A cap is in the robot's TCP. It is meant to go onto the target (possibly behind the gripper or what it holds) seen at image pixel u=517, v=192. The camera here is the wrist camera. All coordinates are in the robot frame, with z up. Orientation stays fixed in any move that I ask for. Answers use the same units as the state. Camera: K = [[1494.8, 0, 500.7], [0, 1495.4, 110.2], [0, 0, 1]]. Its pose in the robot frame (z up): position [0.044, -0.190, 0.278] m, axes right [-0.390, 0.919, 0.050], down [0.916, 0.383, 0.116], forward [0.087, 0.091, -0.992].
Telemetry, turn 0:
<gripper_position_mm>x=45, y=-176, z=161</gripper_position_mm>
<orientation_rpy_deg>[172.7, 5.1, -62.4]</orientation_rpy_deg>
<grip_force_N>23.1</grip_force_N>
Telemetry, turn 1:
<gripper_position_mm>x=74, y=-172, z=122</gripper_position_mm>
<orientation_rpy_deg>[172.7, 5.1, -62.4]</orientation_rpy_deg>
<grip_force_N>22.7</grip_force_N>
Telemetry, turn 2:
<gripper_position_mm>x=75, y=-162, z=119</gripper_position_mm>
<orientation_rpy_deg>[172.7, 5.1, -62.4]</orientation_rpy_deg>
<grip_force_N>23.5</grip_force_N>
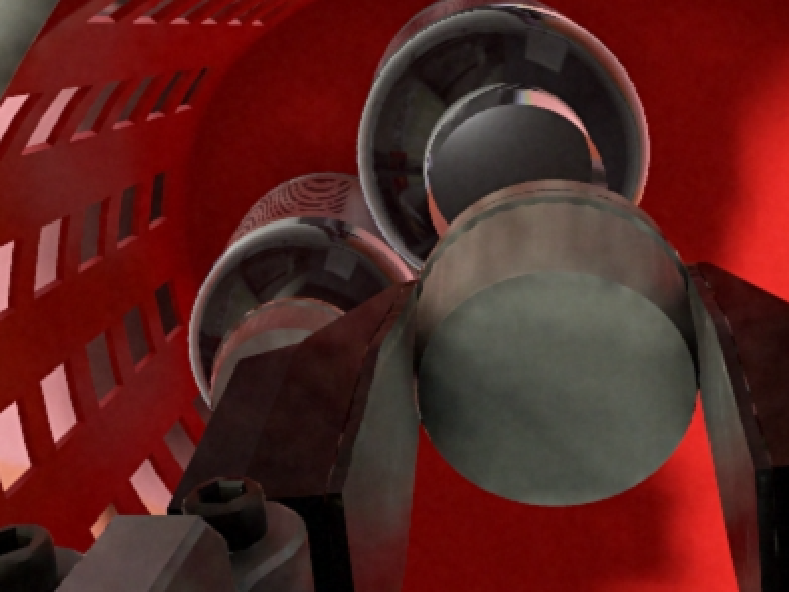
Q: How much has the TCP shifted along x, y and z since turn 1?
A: x=1, y=10, z=-3
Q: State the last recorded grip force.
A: 23.5 N
